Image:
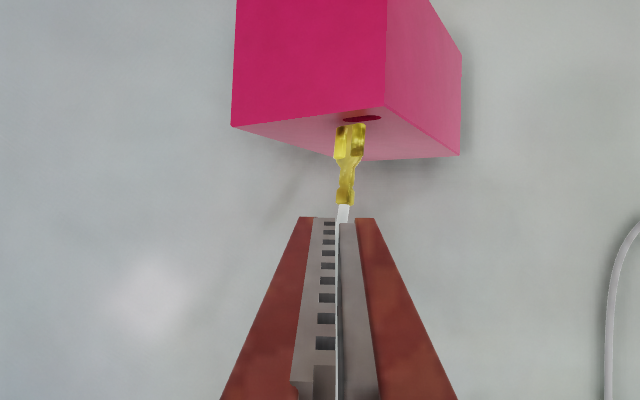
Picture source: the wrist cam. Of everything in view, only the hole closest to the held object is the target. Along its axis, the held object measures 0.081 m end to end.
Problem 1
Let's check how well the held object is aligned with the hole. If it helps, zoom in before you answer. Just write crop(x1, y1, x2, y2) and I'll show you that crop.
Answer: crop(290, 110, 430, 250)
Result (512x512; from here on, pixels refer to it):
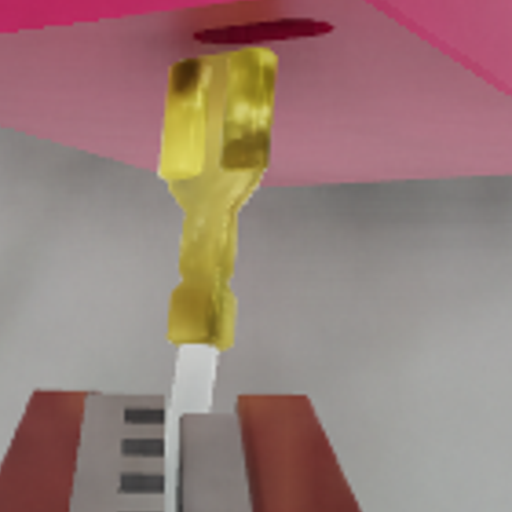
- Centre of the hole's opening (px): (262,32)
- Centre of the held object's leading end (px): (222,52)
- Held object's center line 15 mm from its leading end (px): (212,290)
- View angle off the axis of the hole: 75°
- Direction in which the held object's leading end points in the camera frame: [0.06, -0.97, 0.24]
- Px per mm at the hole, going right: 17.3

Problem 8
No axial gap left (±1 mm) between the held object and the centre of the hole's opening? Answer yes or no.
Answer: Yes
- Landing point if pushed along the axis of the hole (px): (222,46)

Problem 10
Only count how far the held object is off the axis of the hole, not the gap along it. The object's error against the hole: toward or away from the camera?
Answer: Away

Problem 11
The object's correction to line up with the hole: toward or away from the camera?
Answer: Toward

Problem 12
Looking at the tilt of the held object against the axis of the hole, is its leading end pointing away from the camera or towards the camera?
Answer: Away

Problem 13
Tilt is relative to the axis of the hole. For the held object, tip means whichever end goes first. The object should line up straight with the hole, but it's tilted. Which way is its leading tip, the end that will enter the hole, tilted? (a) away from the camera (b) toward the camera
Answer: a
